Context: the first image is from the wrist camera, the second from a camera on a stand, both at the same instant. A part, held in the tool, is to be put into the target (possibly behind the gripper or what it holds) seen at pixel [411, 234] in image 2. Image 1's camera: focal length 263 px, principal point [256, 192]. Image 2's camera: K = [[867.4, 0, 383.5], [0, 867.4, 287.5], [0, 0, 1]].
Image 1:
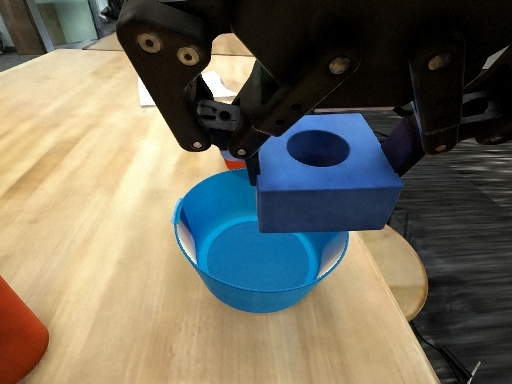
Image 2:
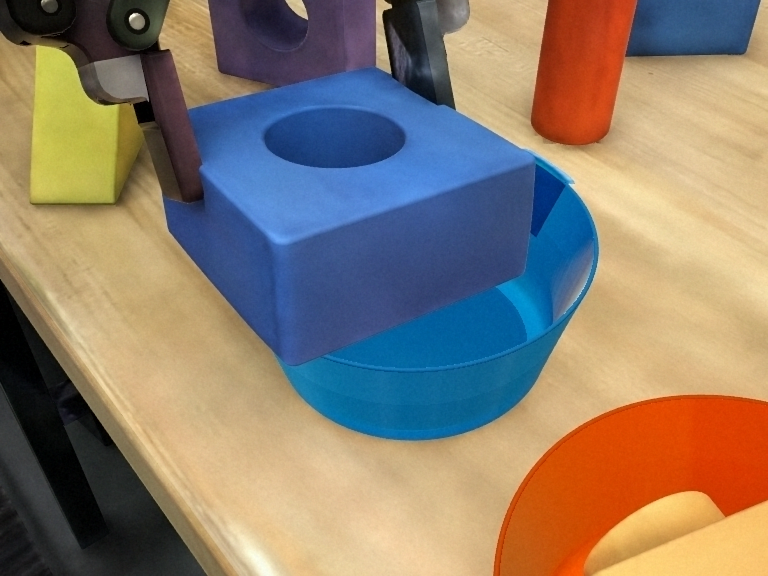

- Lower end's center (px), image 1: [309, 189]
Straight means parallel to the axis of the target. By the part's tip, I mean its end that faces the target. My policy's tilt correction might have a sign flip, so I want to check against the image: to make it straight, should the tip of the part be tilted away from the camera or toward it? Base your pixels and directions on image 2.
The tip should be tilted away from the camera.
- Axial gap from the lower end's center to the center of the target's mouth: 16 mm
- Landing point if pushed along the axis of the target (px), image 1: [306, 206]
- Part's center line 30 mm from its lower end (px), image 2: [338, 160]
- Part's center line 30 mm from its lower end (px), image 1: [315, 155]
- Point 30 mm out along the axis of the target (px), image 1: [266, 180]
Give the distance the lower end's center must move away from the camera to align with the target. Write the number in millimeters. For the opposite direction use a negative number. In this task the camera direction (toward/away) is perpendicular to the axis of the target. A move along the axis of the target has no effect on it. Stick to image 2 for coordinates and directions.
27
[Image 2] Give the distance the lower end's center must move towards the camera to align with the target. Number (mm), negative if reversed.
-27
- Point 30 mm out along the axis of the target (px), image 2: [412, 157]
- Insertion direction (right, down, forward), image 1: [-0.06, 0.78, 0.62]
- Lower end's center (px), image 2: [341, 253]
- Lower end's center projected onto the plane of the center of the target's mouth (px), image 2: [344, 292]
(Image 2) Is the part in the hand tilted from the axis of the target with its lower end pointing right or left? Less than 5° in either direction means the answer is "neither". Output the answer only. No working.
neither
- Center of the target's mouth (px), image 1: [262, 214]
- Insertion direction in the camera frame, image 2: [0.02, 0.73, 0.68]
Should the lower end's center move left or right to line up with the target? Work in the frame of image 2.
Right
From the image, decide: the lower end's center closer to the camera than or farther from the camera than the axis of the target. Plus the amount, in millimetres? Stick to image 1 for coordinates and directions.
Farther, 18 mm
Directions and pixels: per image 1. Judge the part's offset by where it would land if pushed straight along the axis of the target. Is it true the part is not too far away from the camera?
No
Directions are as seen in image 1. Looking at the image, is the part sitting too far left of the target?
No
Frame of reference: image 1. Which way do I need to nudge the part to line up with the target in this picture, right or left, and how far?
Left, 30 mm
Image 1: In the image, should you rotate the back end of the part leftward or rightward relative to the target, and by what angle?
Rightward, 4°
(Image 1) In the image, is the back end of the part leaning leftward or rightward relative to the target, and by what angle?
Leftward, 4°
